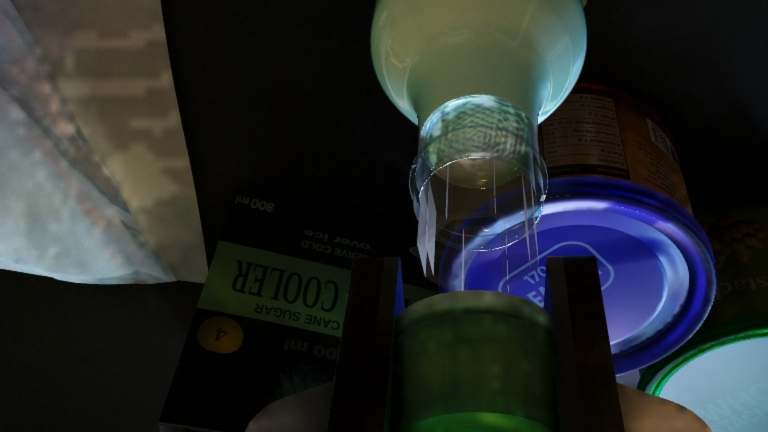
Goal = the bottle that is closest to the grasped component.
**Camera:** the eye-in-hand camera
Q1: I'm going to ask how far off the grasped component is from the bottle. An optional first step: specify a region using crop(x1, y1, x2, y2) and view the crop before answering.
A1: crop(290, 52, 670, 432)
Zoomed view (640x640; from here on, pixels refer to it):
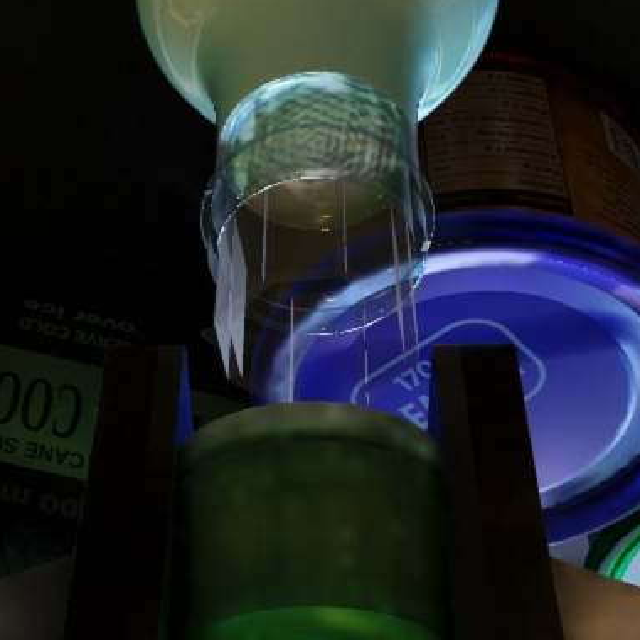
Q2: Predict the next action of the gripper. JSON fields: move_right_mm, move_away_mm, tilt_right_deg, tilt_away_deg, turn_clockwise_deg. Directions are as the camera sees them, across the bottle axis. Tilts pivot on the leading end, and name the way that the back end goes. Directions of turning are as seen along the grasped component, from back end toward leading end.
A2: {"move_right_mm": 0.9, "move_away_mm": 1.7, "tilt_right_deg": -1, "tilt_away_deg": -10, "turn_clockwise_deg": 0}
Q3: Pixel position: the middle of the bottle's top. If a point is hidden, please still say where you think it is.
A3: (317, 342)
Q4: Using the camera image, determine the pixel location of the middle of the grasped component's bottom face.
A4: (308, 480)
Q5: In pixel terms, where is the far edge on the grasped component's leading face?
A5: (308, 552)
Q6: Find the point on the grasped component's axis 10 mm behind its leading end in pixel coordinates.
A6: (310, 582)
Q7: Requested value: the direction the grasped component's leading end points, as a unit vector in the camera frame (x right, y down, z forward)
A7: [0.04, -0.77, 0.63]
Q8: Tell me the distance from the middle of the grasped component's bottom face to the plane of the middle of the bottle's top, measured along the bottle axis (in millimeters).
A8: 19.5 mm
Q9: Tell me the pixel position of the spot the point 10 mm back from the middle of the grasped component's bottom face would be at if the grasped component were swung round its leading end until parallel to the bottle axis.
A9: (308, 571)
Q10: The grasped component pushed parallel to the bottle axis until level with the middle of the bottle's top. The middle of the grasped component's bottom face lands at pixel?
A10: (308, 330)
